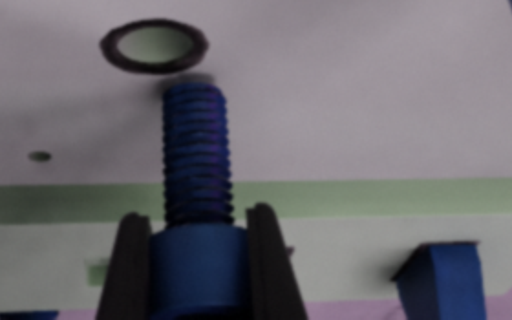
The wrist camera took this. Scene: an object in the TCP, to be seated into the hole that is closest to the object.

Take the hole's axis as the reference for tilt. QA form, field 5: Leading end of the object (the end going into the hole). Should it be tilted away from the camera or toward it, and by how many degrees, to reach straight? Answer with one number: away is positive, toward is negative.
3°

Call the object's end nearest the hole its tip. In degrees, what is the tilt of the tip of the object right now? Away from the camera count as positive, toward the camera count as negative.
-3°

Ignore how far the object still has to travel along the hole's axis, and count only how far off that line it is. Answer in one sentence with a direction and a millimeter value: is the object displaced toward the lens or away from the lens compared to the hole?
It is displaced 9 mm away from the lens.

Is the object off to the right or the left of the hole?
It's off to the right.

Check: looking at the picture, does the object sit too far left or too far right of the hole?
Too far right
